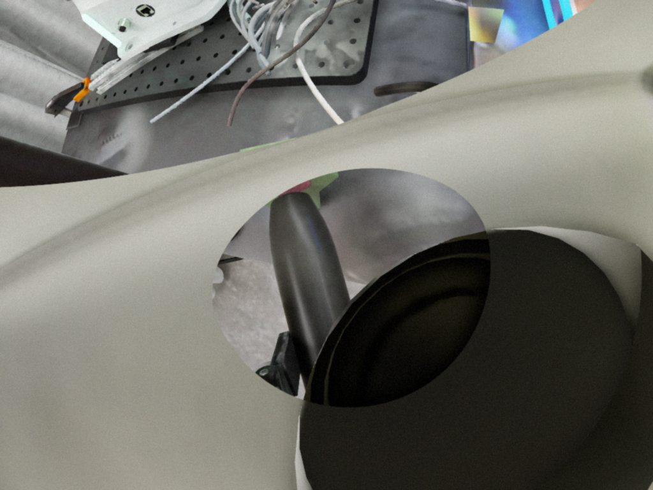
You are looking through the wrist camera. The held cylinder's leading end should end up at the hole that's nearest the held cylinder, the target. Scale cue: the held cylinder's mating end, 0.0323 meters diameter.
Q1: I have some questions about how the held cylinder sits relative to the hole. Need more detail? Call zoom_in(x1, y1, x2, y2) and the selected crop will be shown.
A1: zoom_in(110, 140, 370, 400)
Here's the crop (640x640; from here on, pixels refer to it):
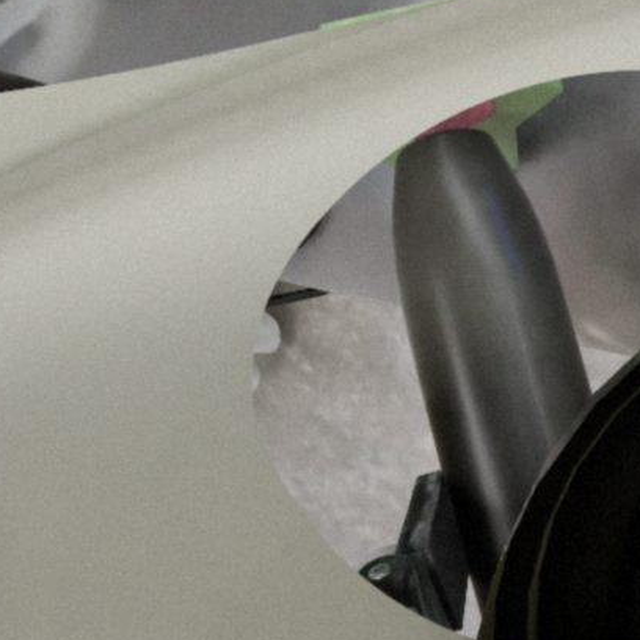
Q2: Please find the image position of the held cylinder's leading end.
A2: (443,146)
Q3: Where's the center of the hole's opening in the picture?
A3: (428,116)
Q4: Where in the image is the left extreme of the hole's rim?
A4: (363,126)
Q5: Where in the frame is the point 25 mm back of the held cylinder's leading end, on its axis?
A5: (466,239)
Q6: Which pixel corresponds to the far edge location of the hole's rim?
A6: (431,135)
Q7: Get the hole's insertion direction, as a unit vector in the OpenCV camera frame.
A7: [-0.16, -0.98, 0.13]
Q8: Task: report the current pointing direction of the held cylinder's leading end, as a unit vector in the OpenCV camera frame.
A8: [-0.26, -0.95, 0.19]
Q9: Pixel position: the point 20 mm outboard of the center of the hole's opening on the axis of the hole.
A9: (438,193)
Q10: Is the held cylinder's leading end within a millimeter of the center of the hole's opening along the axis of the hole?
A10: No
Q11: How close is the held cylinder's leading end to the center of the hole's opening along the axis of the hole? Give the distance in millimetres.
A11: 7.6 mm
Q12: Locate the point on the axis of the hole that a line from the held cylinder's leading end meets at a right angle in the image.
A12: (432,145)
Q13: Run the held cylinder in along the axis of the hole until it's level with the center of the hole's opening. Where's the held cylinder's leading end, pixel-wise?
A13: (439,117)
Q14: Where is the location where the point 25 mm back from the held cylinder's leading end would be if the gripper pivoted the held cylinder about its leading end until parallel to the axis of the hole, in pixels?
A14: (457,243)
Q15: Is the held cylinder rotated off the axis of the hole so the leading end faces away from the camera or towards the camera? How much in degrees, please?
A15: 4° away
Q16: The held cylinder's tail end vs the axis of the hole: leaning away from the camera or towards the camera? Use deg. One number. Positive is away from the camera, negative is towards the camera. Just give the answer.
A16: -4
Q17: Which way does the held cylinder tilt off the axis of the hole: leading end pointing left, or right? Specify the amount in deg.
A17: 5° left
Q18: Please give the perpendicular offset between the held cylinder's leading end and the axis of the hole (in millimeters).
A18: 3.3
